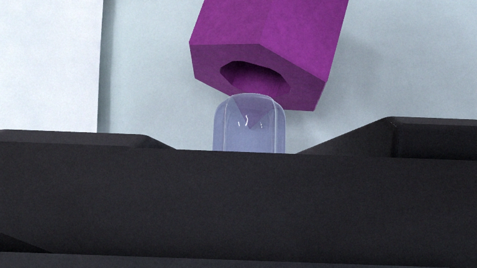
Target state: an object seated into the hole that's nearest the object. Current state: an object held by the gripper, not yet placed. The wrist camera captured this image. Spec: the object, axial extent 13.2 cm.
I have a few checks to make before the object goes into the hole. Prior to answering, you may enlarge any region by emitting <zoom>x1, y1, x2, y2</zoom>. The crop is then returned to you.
<zoom>190, 0, 360, 170</zoom>
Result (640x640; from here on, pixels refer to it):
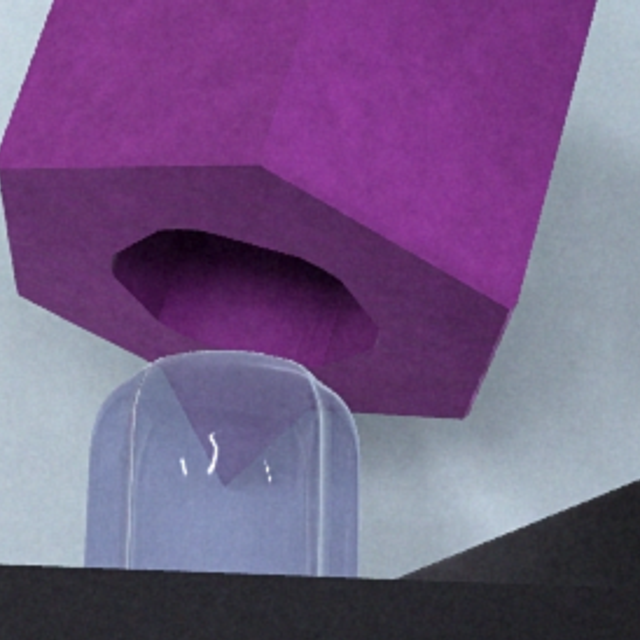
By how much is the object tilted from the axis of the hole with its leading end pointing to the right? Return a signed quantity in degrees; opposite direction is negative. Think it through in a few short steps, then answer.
Leading end at (226, 375)
10 mm back along its center line: (222, 509)
If it were straight, that would be at (186, 504)
The difference has a component of 36.4 px to the right
At about 14.54 px/mm, that's 36.4 / 14.54 = 2.5 mm
Its rear end leans asin(2.5 / 10) = 14° that way, so its leading end points to the left
=> -14
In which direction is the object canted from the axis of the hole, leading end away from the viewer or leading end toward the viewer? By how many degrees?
3° away
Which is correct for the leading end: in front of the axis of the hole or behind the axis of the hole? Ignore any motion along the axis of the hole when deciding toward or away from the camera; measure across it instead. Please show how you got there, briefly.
Leading end at (226, 375), hole at (244, 301)
Gap along the axis ≈ 8.7 mm
Pushed straight in, it lands at (260, 268)
Its miss has a component of 36.6 px toward the viewer
Scale that way ≈ 5.68 px/mm
Offset = 36.6 / 5.68 = 6.4 mm
=> in front
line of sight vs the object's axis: 67°
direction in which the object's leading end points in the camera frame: [0.03, -0.94, 0.34]
